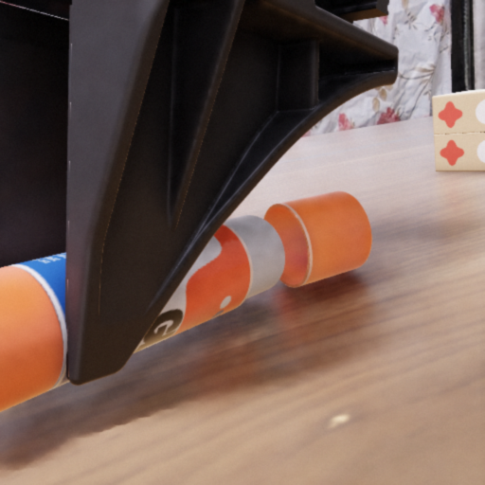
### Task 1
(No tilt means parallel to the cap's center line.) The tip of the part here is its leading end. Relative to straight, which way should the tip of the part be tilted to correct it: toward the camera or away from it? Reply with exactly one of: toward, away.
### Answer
toward
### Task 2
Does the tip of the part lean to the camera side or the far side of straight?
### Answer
It leans to the far side, by 25°.
